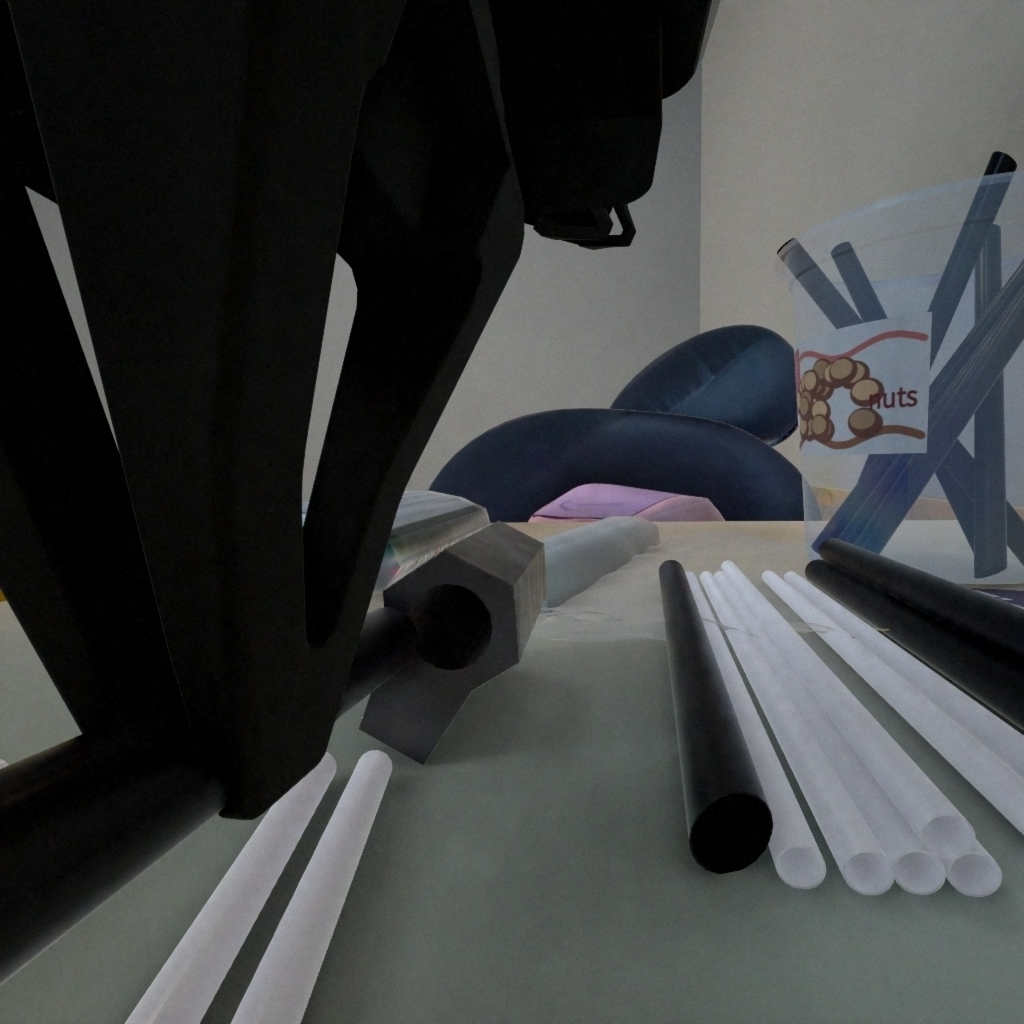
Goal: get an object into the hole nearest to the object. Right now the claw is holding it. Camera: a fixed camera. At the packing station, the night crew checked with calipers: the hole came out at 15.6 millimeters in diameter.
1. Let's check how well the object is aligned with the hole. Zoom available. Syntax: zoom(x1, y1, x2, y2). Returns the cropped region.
zoom(210, 490, 550, 830)
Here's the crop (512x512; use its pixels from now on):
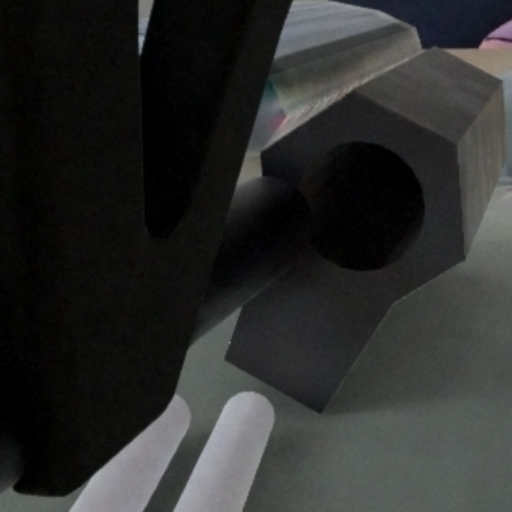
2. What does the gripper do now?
Swing the object's back end 4.7° down in the image, pivoting on its leading end. Shift the object 10 mm right and 2 mm up in the image. Then push it straight in.
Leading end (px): [266, 224]
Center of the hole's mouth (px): [359, 206]
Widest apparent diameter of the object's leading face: 97 px
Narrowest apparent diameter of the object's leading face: 91 px
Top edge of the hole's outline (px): [359, 141]
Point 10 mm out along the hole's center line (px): [336, 231]
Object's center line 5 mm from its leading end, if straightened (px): [250, 237]
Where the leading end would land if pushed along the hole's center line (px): [275, 217]
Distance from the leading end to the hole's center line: 11 mm
